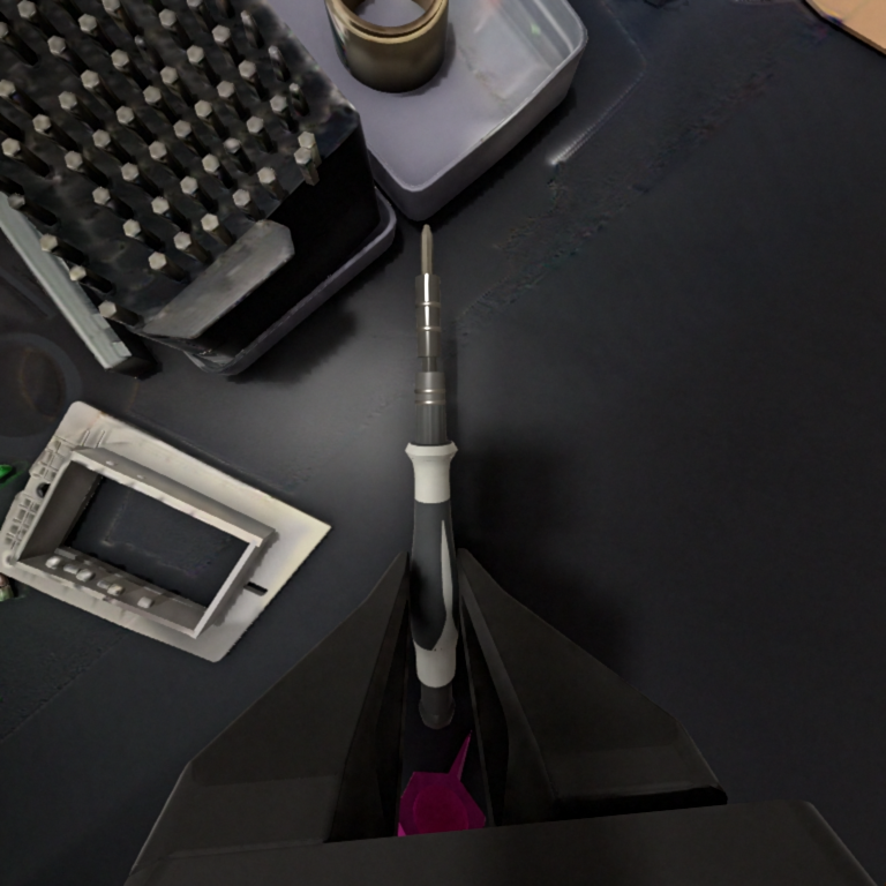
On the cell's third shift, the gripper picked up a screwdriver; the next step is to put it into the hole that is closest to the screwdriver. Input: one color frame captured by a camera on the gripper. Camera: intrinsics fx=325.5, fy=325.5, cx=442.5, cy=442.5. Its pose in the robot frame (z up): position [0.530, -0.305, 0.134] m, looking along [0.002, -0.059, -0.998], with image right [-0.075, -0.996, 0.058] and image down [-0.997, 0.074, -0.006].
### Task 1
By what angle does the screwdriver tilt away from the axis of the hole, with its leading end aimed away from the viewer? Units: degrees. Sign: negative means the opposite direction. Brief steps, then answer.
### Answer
If it were straight, the screwdriver would be seen about 53° from end-on
It's seen about 39° from end-on
Its tail end leans 53 - 39 = 14° toward the viewer, so its leading end points away from the viewer
=> 14

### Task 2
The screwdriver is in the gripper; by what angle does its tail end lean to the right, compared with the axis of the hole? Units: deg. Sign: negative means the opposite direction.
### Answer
-11

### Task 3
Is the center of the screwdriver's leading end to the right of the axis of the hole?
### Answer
No

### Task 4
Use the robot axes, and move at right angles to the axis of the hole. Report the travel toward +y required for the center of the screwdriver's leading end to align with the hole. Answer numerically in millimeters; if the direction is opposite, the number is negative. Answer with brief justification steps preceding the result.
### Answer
Move to the right ≈ 8.7 mm, along [-0.29, -0.92, 0.26]
Move away from the viewer ≈ -20.2 mm, along [-0.08, -0.24, -0.97]
y: 8.7 × -0.92 + -20.2 × -0.24 = -3.2 mm
=> -3.2

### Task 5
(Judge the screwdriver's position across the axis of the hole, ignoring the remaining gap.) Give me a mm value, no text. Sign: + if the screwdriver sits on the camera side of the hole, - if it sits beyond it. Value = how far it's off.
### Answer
-20.2

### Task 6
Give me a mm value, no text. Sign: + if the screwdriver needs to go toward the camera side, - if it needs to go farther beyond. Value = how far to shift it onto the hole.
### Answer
20.2

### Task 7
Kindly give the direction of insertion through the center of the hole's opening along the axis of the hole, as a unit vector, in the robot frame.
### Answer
[-0.95, 0.30, 0.00]
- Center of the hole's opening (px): (440, 814)
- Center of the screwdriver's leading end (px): (437, 712)
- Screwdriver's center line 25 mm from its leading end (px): (435, 654)
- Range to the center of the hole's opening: 15.0 cm
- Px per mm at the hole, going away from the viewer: 3.5
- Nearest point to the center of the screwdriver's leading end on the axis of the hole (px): (450, 772)
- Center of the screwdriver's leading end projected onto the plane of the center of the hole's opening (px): (429, 746)
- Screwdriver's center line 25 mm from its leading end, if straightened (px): (452, 645)
